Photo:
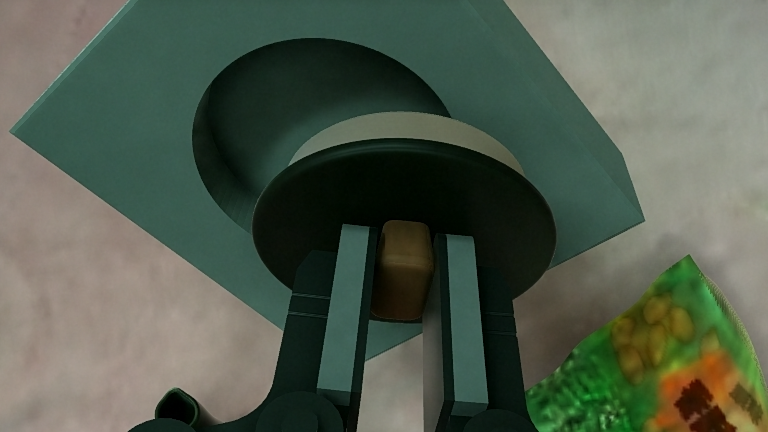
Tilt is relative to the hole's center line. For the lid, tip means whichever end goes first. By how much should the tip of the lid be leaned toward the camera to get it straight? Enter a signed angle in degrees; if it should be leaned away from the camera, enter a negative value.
-12.1°

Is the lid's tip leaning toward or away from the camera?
It's leaning toward the camera.

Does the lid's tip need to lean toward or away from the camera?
It needs to lean away from the camera.

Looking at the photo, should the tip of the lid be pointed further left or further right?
It should be pointed further right.

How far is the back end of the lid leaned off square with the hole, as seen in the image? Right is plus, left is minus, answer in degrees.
2.3°

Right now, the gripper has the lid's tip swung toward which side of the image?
Left

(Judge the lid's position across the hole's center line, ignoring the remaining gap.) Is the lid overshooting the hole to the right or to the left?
right

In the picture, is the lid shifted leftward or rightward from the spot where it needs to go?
It's shifted rightward.

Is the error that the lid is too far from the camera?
No
